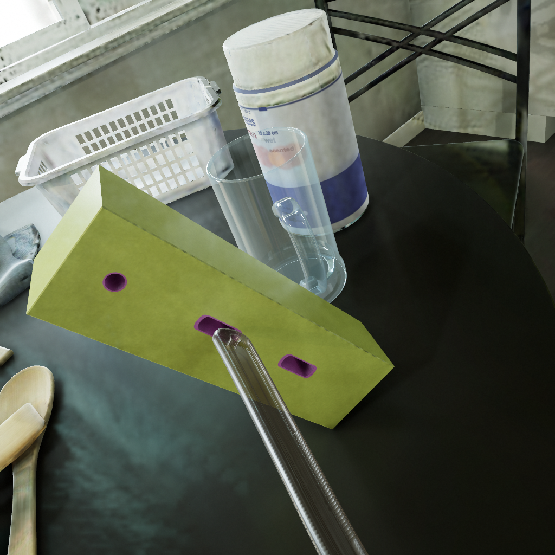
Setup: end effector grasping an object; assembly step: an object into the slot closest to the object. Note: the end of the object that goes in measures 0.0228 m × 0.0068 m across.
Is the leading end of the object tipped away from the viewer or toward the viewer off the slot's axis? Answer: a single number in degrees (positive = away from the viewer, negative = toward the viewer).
1
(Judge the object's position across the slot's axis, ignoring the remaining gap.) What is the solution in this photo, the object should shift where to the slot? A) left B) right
A
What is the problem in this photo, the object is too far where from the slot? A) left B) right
B
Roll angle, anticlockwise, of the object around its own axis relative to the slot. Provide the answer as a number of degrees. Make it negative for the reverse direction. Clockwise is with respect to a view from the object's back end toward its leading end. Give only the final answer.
12
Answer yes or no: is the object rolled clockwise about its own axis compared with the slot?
No
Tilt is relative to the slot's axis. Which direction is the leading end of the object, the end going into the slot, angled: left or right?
left
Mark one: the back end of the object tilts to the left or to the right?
right
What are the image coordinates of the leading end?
x=227, y=332
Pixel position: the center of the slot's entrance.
x=218, y=329
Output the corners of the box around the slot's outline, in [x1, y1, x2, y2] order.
[195, 315, 240, 343]
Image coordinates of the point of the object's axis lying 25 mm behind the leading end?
x=241, y=359
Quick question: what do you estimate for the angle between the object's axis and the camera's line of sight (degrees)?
41
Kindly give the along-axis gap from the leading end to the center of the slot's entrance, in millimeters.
5
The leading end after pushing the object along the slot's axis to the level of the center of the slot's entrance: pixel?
x=225, y=327
